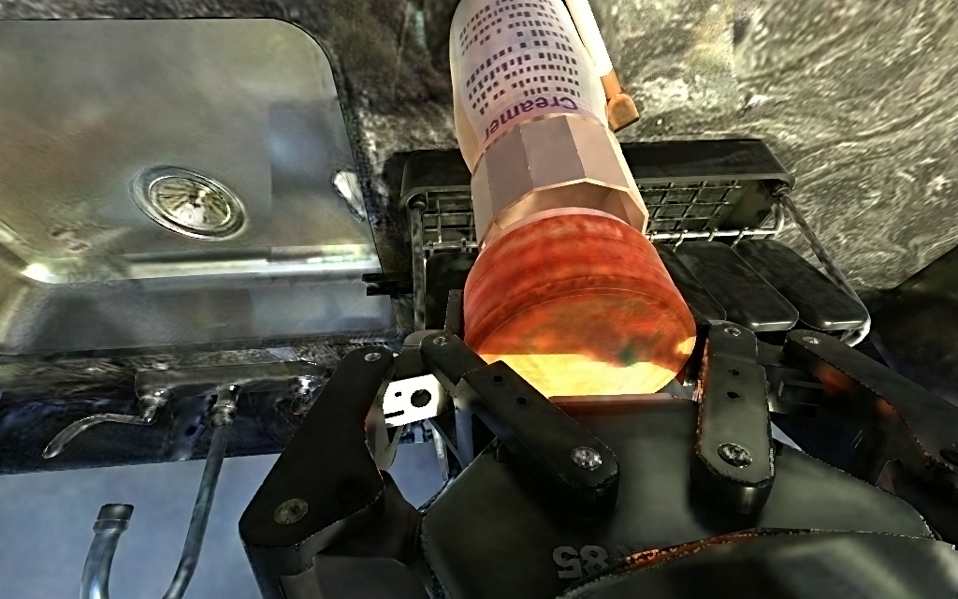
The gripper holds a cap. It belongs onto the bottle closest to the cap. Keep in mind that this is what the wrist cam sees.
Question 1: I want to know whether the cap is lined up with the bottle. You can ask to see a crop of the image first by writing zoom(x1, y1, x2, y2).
zoom(350, 50, 740, 440)
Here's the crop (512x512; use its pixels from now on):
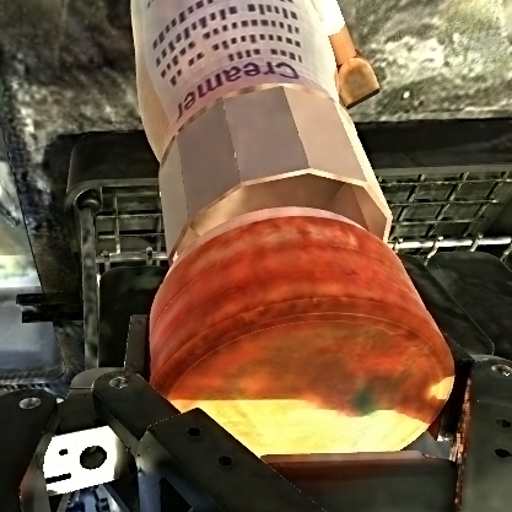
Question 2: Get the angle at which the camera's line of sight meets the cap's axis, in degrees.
45
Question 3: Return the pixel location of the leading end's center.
(272, 304)
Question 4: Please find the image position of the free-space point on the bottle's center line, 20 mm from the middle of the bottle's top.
(292, 312)
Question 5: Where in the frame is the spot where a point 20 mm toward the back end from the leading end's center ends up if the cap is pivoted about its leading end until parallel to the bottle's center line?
(286, 364)
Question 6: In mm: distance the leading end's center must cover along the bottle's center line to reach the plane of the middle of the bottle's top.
12.9 mm
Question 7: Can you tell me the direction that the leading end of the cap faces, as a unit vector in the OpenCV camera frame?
[-0.02, -0.72, 0.69]
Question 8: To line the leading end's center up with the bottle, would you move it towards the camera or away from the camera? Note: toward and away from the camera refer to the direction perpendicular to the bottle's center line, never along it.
Towards
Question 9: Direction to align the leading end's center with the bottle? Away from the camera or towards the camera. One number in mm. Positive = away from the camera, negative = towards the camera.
-4.2
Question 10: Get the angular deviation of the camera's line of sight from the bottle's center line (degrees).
51
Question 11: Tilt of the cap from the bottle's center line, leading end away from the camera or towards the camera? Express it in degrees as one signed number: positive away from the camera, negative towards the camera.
+11
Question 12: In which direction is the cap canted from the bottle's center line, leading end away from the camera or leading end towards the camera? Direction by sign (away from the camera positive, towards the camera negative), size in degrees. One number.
+11
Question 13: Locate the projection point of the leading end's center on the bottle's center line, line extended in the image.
(286, 292)
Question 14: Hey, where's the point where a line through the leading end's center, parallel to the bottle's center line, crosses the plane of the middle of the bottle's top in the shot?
(264, 270)
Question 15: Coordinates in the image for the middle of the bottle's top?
(278, 257)
